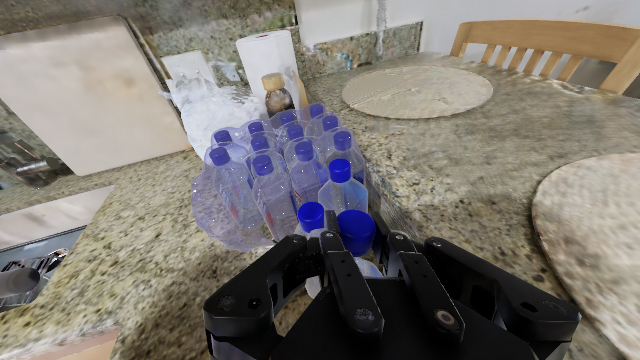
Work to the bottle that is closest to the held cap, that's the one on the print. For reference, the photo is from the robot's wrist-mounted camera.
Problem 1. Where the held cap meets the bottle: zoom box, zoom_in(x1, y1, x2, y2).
zoom_in(310, 200, 410, 300)
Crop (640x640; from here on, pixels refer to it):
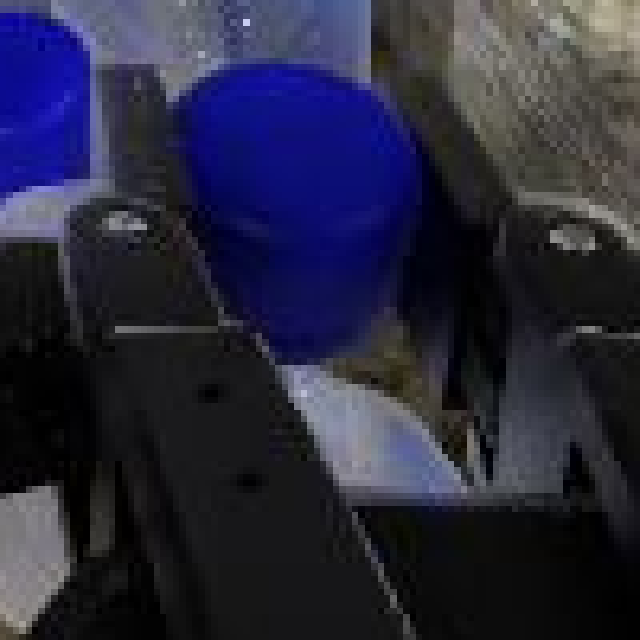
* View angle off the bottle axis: 25°
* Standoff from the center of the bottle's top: 2.79 cm
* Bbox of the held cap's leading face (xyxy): [146, 166, 395, 367]
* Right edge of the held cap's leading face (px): [395, 269]
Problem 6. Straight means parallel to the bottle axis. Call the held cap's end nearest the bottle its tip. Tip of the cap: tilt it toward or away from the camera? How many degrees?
Away, 7°
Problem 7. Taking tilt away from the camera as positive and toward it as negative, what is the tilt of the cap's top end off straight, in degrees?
+7°
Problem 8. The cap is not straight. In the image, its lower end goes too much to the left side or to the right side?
left
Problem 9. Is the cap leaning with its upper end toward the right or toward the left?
Its upper end is leaning toward the right.
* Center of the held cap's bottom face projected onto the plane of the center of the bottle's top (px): [278, 376]
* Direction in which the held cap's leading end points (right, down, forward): [-0.04, 0.82, 0.57]
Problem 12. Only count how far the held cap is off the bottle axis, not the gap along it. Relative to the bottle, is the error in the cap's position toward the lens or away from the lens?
Away from the lens
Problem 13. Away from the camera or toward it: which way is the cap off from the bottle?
away
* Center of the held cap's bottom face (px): [270, 258]
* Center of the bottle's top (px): [286, 441]
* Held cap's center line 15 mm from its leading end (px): [286, 170]
